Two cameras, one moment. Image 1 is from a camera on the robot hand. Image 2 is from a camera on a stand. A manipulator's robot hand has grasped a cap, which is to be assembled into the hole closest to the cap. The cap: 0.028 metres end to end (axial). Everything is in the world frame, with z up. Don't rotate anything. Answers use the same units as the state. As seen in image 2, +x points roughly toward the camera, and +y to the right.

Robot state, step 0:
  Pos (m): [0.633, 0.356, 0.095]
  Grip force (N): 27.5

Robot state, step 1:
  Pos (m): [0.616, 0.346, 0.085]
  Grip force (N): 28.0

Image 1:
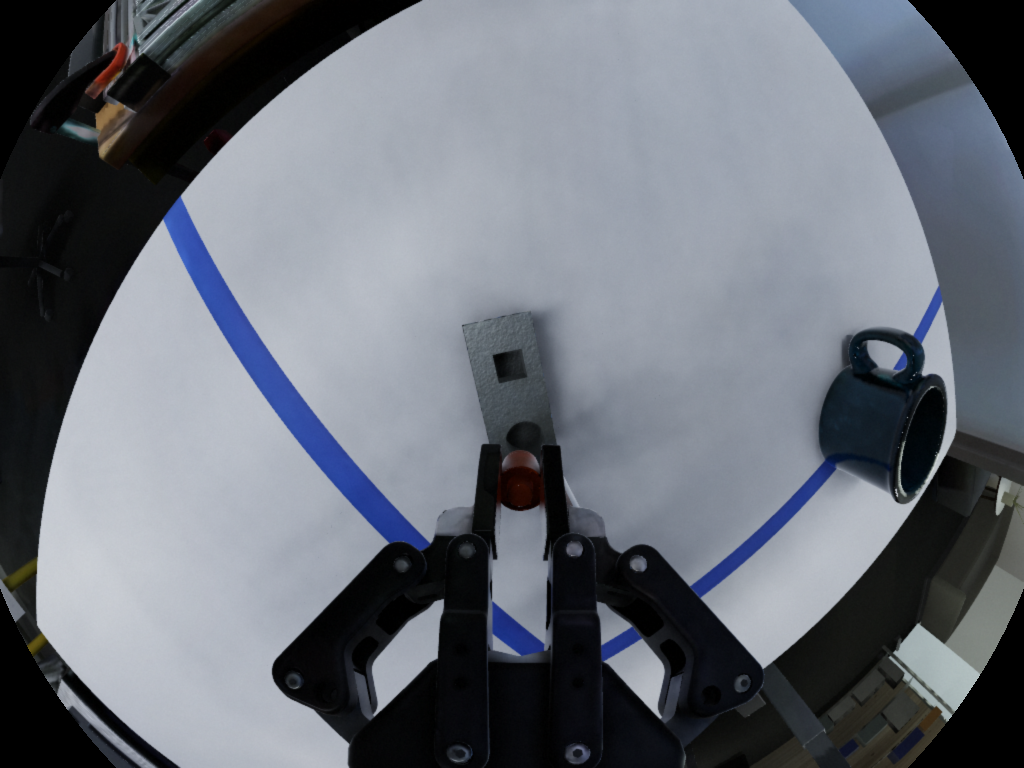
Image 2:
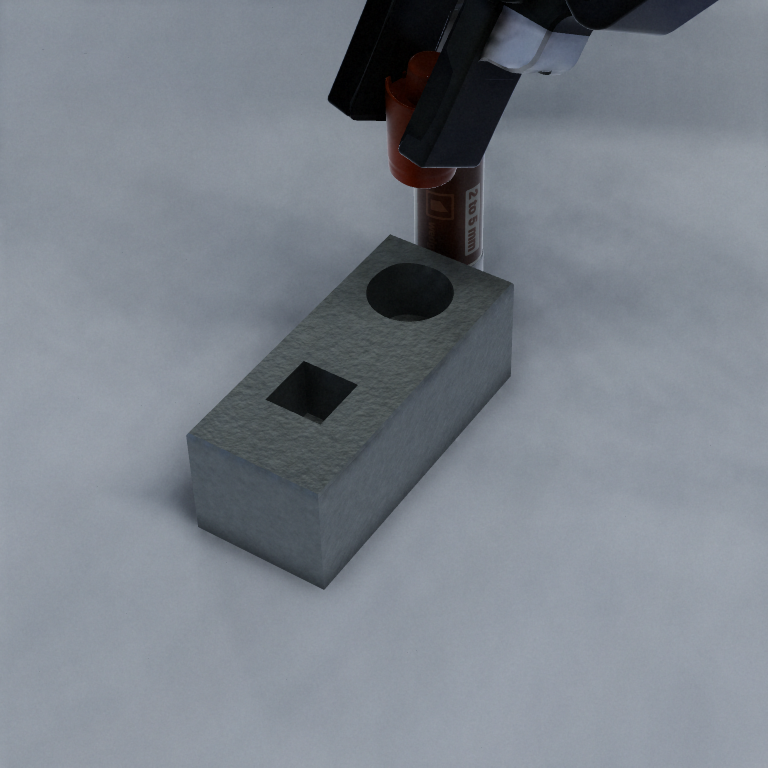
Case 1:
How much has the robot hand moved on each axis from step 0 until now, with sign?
[-0.017, -0.010, -0.010]
